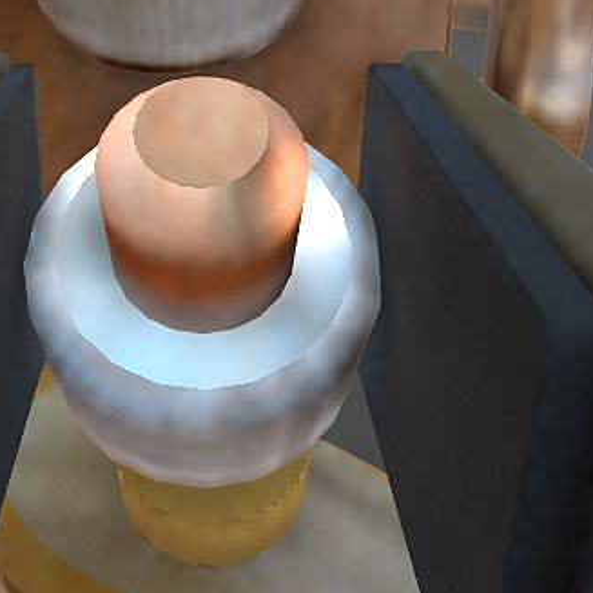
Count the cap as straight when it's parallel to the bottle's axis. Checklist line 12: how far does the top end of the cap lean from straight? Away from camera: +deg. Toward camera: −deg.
-8.9°
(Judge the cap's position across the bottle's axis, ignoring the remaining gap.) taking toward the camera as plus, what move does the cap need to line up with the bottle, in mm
-1.7 mm
